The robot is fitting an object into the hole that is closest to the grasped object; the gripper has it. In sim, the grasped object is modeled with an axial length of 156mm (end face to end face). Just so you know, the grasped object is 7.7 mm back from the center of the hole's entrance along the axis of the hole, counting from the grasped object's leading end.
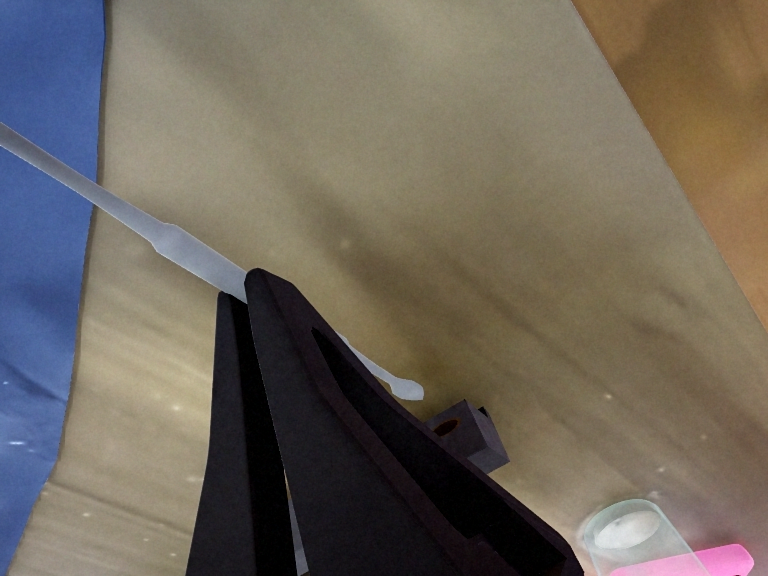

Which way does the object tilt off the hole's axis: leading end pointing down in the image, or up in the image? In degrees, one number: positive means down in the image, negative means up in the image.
-1

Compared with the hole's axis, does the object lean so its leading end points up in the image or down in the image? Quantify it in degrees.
up, 1 degree

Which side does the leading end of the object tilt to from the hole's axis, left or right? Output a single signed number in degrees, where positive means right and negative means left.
0

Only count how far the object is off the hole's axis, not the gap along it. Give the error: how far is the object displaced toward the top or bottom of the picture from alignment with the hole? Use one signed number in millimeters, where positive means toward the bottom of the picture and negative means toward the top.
-7.8 mm

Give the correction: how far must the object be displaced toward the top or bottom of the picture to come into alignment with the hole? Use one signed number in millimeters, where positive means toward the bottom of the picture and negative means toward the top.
+7.8 mm

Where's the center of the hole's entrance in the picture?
[444, 428]

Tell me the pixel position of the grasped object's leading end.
[422, 399]

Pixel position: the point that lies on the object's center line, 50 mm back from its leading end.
[339, 346]

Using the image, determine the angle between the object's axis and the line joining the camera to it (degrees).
28 degrees

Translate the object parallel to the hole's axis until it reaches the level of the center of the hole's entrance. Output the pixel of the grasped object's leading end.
[431, 405]

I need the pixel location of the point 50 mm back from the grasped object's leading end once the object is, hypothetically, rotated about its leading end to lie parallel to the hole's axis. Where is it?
[340, 342]

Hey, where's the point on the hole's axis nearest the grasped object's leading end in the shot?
[435, 422]
